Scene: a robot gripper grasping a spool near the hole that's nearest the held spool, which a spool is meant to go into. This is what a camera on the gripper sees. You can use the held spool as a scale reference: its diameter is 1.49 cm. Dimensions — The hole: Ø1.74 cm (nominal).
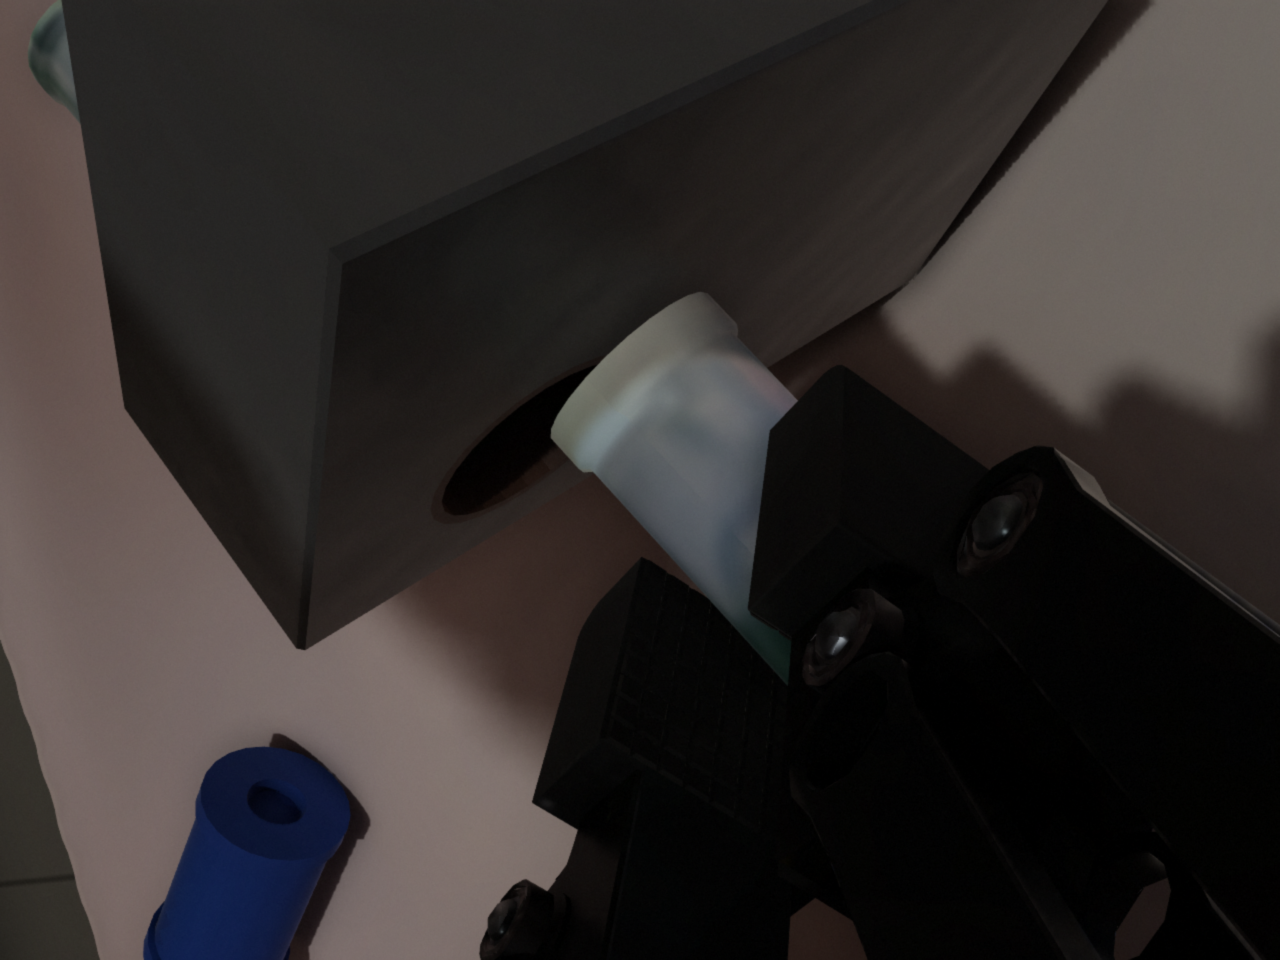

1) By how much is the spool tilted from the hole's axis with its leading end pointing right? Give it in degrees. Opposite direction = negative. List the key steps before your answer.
Leading end at (630, 368)
10 mm back along its center line: (726, 471)
If it were straight, that would be at (720, 475)
The difference has a component of 7.8 px right
At about 14.49 px/mm, that's 7.8 / 14.49 = 0.5 mm
Its rear end leans asin(0.5 / 10) = 3° that way, so its leading end points left
Final answer: -3
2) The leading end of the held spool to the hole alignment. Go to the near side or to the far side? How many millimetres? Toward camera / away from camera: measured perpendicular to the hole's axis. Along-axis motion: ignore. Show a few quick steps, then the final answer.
Leading end at (630, 368), hole at (536, 441)
Gap along the axis ≈ 2.8 mm
Pushed straight in, it lands at (606, 339)
Its miss has a component of 34.3 px to the near side
Scale that way ≈ 4.22 px/mm
Offset = 34.3 / 4.22 = 8.1 mm
Final answer: far side, 8.1 mm
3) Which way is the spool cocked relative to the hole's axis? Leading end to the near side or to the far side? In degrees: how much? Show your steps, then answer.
If it were straight, the spool would be seen about 73° from end-on
It's seen about 77° from end-on
Its rear end leans 77 - 73 = 4° to the far side, so its leading end points to the near side
Final answer: near side, 4°
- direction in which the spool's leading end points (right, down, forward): [-0.67, -0.73, 0.16]
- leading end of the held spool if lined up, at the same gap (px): (558, 468)
